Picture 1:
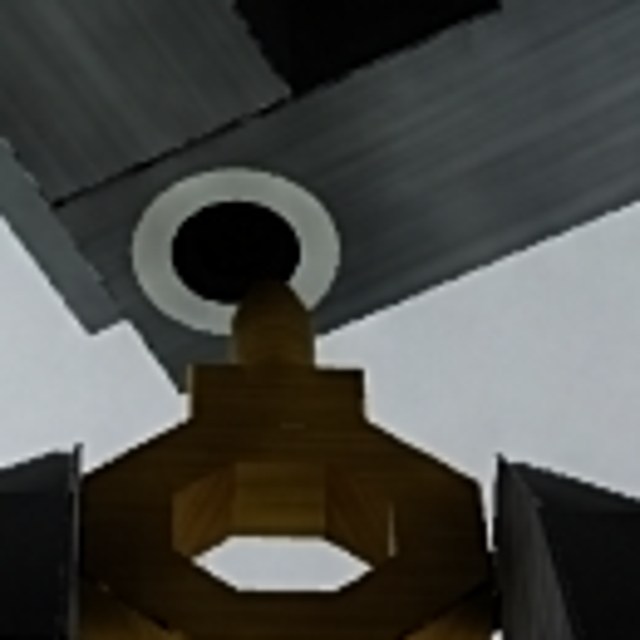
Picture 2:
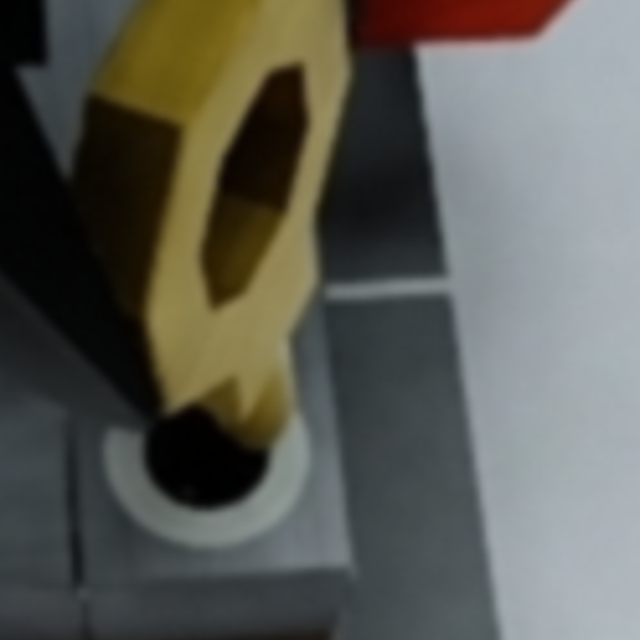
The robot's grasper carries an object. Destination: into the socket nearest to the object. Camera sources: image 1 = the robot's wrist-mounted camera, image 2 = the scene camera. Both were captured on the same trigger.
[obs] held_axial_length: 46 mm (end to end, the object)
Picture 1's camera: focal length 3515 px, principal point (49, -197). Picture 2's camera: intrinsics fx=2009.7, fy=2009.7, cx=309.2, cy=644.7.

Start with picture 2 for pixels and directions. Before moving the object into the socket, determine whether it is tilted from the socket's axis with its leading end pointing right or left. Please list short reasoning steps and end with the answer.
Leading end at (258, 428)
30 mm back along its center line: (214, 195)
If it were straight, that would be at (275, 215)
The difference has a component of 62.4 px left
At about 16.96 px/mm, that's 62.4 / 16.96 = 3.7 mm
Its rear end leans asin(3.7 / 30) = 7° that way, so its leading end points right
Final answer: right
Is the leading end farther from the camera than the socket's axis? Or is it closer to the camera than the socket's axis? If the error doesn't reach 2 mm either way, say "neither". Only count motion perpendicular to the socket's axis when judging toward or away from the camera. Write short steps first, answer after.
Picture 2: leading end at (258, 428), socket at (206, 451)
Picture 1: leading end at (270, 298), socket at (235, 252)
Let g be the gap along the axis, d the offset away from picture 2's camera, and s the offset to the right in picture 2
s ≈ 3.7 mm
In picture 2 it looks 1.7 mm out along the axis: 0.41 g + 0.91 d - 0.03 s = 1.7
In picture 1 it looks 3.4 mm out along the axis: 0.61 g - 0.26 d + 0.75 s = 3.4
Solving: g = 1.6 mm, d = 1.3 mm
Final answer: neither
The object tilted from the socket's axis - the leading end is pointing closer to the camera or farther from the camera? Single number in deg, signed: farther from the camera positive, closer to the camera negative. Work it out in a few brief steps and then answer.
Leading end at (258, 428)
30 mm back along its center line: (214, 195)
If it were straight, that would be at (275, 215)
The difference has a component of 18.2 px farther from the camera
At about 14.89 px/mm, that's 18.2 / 14.89 = 1.2 mm
Its rear end leans asin(1.2 / 30) = 2° that way, so its leading end points closer to the camera
Final answer: -2
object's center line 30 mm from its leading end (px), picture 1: (281, 540)
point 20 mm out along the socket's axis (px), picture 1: (241, 435)
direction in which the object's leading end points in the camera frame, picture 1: [0.04, -0.39, 0.92]
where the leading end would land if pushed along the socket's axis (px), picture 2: (258, 437)
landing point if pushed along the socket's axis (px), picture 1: (270, 285)
